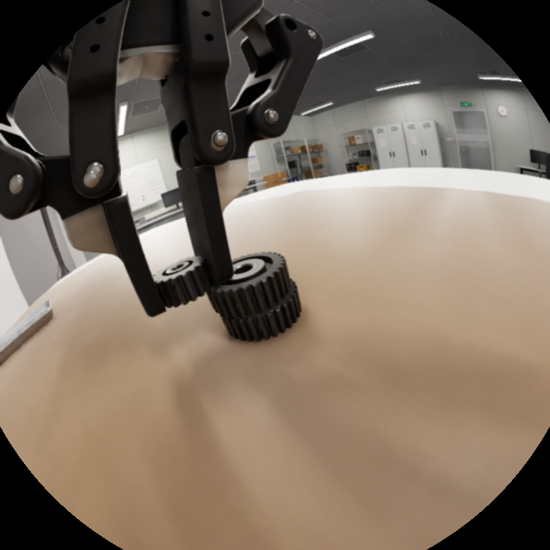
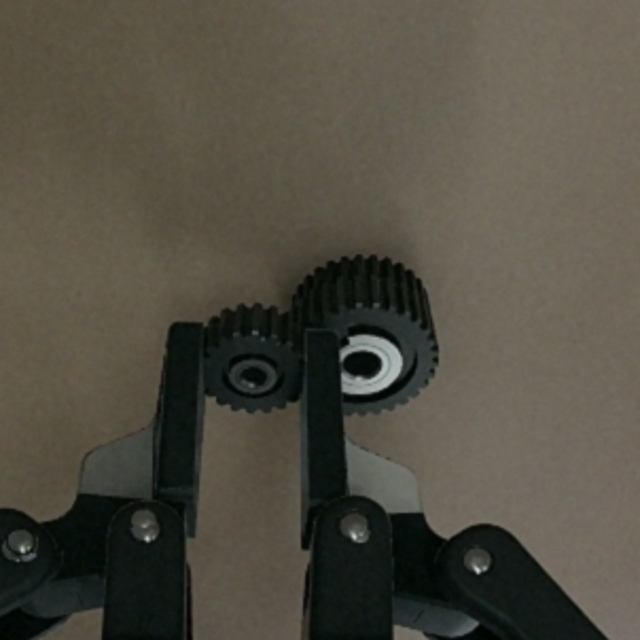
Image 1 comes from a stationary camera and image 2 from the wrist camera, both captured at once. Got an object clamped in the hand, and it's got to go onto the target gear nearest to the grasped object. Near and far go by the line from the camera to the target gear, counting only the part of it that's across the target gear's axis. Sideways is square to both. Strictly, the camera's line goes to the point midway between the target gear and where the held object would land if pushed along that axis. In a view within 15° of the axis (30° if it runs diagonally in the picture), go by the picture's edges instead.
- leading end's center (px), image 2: [255, 344]
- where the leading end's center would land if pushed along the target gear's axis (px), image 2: [255, 343]
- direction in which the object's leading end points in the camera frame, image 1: [0.23, 0.89, 0.41]
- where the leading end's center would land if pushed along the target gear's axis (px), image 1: [187, 292]
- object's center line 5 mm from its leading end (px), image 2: [254, 360]
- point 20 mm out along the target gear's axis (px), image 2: [365, 437]
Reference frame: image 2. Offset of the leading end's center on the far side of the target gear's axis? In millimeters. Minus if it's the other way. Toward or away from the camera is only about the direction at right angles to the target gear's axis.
-6.0
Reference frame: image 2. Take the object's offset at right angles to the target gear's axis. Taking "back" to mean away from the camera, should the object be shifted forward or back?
back
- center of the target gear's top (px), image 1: [243, 268]
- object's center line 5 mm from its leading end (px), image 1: [182, 279]
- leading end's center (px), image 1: [187, 291]
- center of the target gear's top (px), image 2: [361, 366]
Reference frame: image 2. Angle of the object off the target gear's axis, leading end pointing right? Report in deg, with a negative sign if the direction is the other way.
-2
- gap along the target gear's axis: 0.4 mm
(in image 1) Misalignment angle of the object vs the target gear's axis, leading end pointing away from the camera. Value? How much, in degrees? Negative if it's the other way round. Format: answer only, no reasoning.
-1
